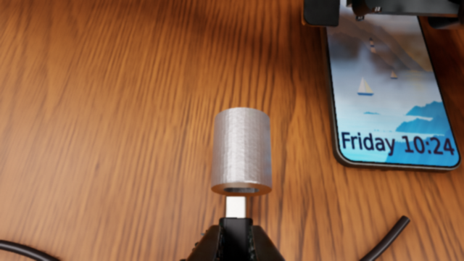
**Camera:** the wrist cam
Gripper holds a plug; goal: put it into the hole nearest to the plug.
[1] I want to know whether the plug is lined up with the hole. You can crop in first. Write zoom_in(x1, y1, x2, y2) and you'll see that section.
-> zoom_in(180, 151, 290, 261)
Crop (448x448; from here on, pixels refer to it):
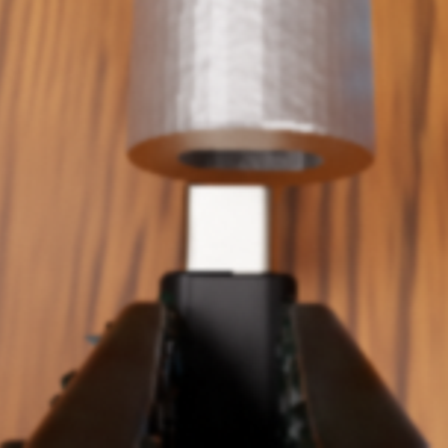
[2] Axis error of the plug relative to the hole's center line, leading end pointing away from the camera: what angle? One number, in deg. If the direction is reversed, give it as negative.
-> -2
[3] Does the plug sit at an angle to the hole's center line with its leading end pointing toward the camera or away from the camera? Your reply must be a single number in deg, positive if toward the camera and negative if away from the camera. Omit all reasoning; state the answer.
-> 2
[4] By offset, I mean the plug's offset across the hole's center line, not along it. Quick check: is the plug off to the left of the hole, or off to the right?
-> It's off to the left.
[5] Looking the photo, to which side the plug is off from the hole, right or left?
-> Left
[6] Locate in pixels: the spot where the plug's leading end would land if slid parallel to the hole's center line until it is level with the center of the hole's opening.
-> [229, 168]
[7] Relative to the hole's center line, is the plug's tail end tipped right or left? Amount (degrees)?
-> 0°
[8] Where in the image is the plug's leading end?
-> [229, 188]
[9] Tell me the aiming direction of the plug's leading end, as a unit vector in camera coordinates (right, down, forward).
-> [0.02, -0.92, 0.40]
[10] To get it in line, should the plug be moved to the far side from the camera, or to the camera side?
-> To the camera side, 3.3 mm.
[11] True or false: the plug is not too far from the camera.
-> False
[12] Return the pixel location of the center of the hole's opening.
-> [250, 160]
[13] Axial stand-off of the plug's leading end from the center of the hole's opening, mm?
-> 1.8 mm
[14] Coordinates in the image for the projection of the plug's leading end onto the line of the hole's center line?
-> [250, 180]
